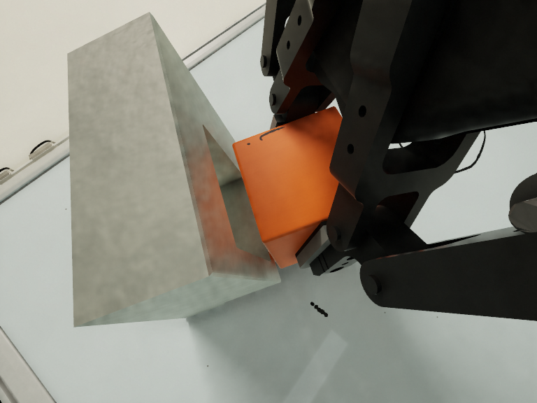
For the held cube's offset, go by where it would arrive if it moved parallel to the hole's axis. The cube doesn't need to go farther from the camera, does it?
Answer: No, it doesn't.

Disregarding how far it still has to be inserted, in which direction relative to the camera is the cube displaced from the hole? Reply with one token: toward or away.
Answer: away

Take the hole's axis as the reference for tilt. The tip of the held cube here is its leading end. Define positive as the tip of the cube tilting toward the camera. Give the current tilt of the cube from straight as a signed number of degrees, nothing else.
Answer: 5

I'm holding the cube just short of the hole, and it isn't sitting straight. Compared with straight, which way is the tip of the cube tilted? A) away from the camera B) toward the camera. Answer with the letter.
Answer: B

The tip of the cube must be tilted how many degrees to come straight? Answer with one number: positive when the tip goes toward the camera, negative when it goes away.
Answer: -5°

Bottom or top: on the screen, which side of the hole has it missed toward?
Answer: bottom

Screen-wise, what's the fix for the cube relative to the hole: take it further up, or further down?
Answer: Take it further up on the screen.

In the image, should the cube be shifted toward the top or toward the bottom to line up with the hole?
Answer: Toward the top

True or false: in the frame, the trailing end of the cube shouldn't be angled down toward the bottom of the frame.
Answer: True
